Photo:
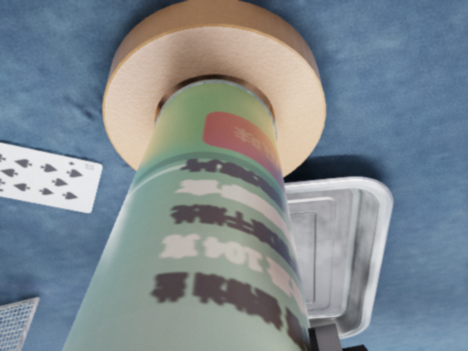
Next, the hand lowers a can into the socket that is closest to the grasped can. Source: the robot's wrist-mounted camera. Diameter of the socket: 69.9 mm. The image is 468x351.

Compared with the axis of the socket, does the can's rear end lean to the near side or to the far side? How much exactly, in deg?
20° to the near side

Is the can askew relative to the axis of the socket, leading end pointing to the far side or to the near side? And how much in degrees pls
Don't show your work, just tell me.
20° to the far side

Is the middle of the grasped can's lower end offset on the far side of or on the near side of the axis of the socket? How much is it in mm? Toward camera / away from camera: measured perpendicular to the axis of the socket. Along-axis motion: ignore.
1 mm to the near side

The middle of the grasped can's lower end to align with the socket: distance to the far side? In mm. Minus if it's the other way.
1
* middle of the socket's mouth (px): (215, 124)
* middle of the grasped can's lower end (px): (215, 139)
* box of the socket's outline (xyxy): [154, 74, 274, 166]
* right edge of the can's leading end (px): (276, 140)
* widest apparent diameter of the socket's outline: 120 px
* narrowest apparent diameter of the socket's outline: 91 px
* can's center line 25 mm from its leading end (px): (213, 157)
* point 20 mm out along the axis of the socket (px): (215, 148)
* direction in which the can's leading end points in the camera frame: [0.01, -0.45, 0.89]
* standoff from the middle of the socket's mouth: 14 mm
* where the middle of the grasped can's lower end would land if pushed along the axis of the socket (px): (215, 123)
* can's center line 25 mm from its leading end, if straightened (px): (215, 171)
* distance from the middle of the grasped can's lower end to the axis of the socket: 1 mm
